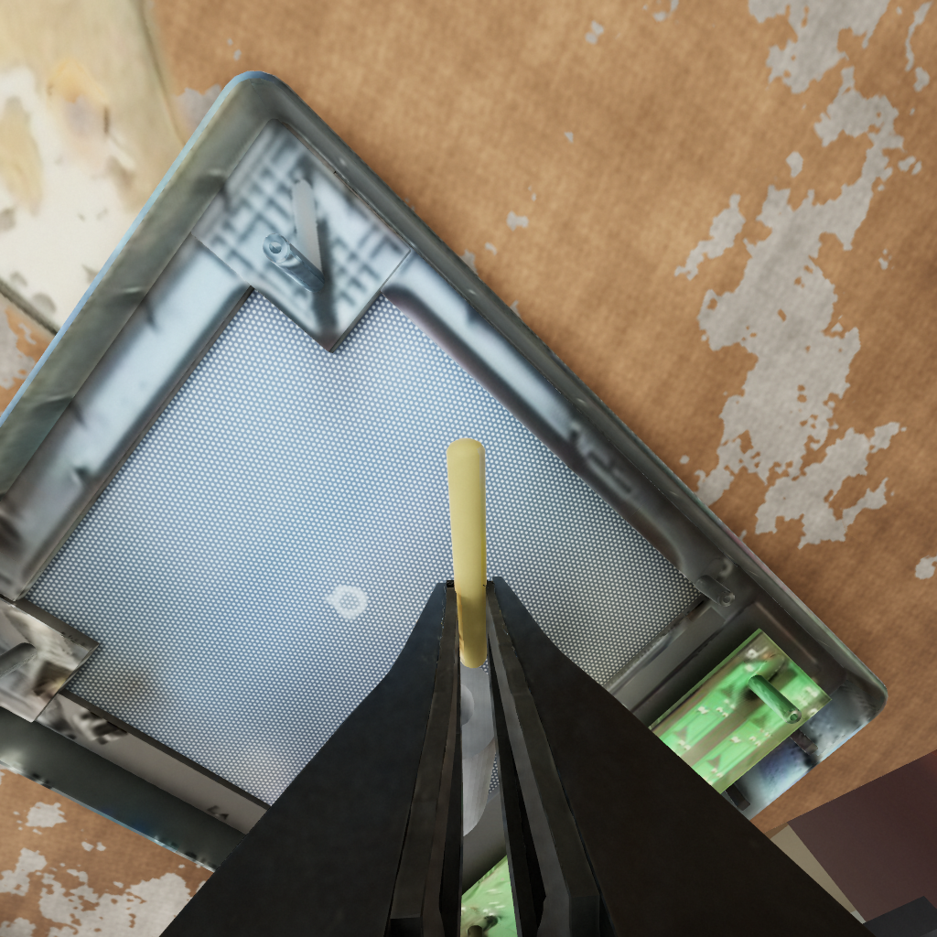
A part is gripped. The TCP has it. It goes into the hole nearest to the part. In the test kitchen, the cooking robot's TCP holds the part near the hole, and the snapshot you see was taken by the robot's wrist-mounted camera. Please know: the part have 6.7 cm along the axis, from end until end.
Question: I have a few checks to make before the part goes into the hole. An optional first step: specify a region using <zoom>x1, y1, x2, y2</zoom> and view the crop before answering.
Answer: <zoom>350, 570, 580, 800</zoom>
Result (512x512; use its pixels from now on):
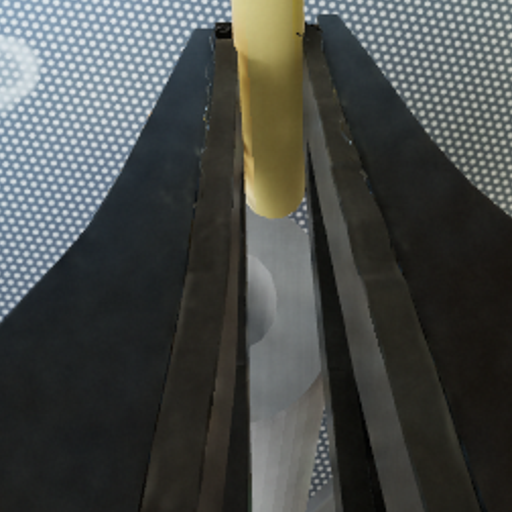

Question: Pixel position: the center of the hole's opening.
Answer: (229, 297)

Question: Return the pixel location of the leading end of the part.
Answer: (274, 198)

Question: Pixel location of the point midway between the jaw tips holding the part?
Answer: (269, 62)

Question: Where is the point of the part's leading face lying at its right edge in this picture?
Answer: (303, 200)

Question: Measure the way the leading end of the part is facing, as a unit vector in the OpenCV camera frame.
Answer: [0.03, 0.90, 0.44]

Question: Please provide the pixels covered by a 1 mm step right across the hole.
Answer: 7.5

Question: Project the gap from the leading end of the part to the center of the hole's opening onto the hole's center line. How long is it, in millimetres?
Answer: 15.7 mm

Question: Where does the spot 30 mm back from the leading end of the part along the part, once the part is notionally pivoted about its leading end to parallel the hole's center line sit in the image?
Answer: (293, 20)

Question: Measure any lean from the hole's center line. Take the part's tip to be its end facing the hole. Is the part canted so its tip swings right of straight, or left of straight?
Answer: Right

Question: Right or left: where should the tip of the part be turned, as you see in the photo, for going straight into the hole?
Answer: left

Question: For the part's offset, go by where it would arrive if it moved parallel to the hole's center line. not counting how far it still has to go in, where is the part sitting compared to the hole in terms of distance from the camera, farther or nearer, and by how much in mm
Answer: farther, 3.5 mm

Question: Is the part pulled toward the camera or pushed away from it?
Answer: pushed

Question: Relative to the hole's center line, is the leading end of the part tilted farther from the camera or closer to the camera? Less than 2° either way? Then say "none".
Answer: none

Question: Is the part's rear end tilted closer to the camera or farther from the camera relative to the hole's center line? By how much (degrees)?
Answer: closer, 1°
